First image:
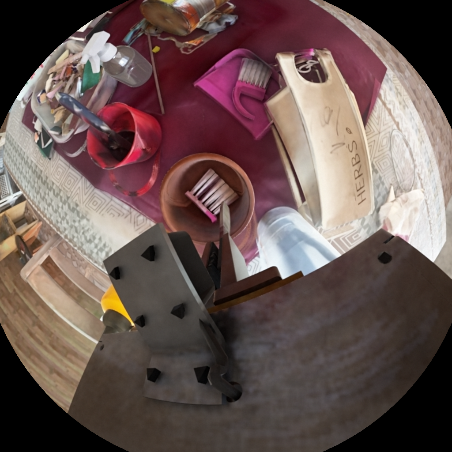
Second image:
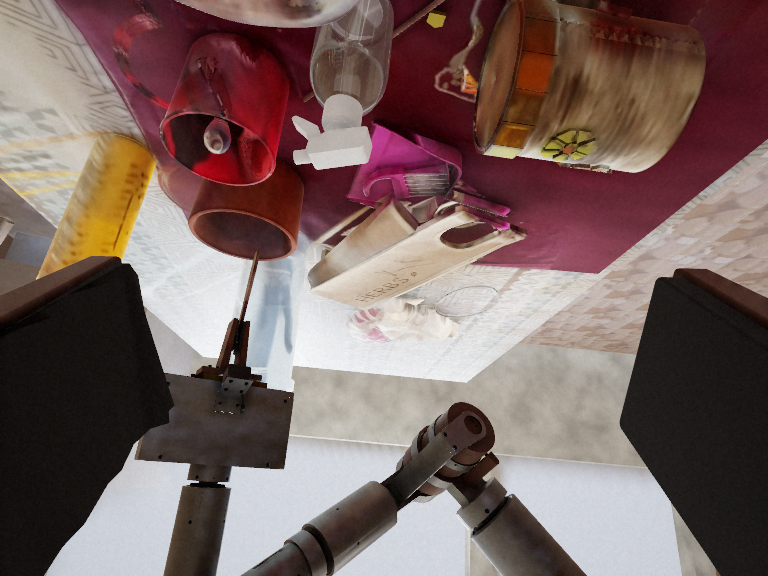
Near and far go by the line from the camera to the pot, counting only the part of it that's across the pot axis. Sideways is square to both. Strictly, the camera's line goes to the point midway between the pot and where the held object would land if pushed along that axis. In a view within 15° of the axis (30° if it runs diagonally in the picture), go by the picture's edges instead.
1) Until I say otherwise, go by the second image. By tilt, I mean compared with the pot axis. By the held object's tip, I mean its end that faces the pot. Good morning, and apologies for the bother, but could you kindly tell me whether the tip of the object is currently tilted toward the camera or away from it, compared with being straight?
Toward
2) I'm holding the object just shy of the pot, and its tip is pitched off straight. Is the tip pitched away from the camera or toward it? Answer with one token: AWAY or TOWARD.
TOWARD
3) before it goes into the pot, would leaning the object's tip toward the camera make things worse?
yes
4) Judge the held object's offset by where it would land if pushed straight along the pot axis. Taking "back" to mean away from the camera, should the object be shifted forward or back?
forward
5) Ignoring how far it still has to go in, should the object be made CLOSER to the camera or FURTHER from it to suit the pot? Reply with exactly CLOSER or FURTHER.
CLOSER
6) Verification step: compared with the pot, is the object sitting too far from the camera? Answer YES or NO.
YES
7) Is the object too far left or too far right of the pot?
right
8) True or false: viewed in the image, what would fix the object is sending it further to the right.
False
